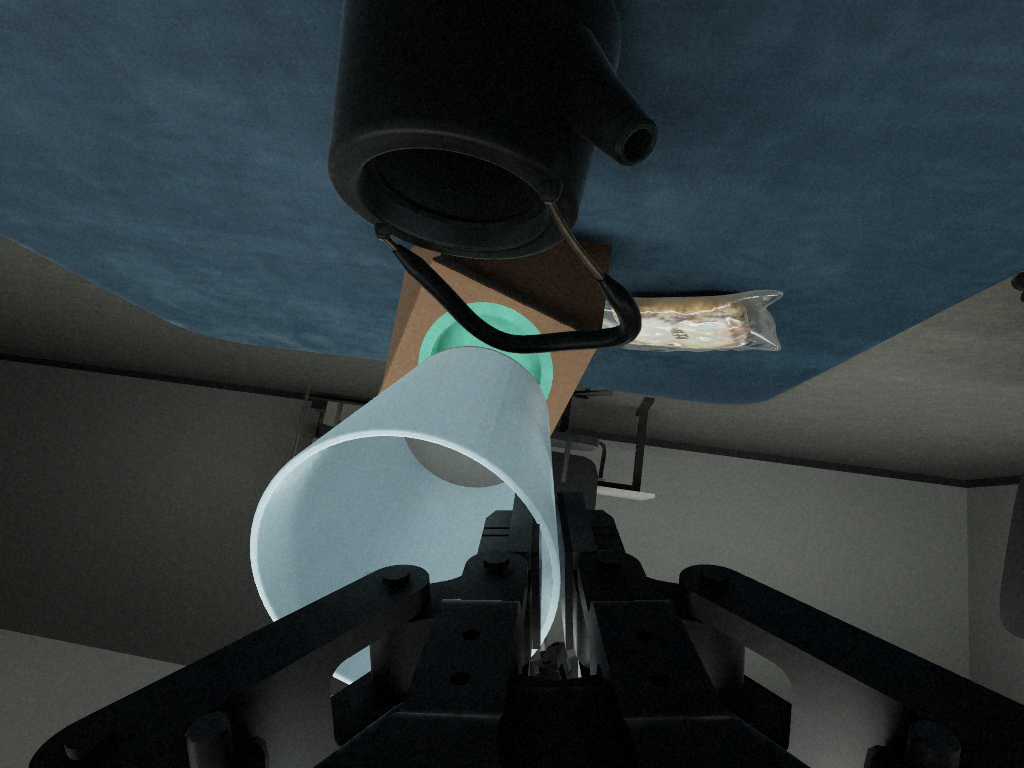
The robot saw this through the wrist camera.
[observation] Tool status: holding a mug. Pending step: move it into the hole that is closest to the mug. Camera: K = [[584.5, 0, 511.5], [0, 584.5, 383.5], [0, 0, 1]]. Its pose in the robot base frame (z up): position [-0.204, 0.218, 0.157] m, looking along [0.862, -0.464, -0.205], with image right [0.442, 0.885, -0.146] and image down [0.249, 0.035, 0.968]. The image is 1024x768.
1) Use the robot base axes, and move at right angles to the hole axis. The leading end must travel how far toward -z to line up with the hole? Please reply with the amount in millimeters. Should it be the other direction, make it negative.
-5.8
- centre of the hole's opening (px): (484, 370)

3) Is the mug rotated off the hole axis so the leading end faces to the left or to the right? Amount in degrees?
3.4° left
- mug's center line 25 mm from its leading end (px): (461, 443)

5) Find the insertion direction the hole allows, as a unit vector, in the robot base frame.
[0.81, -0.31, -0.50]
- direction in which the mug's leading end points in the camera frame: [0.10, -0.30, 0.95]
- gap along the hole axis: 93.2 mm

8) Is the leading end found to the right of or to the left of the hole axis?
right
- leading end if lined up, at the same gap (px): (438, 430)
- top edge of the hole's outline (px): (483, 314)
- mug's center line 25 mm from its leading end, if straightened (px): (457, 443)
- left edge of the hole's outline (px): (429, 368)

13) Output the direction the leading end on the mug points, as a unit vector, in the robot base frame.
[0.79, -0.36, -0.50]
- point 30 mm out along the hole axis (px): (472, 386)

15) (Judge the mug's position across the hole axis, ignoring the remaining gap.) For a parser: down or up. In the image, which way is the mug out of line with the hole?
up
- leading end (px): (472, 419)
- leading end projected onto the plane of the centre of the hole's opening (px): (509, 362)
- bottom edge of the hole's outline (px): (485, 423)
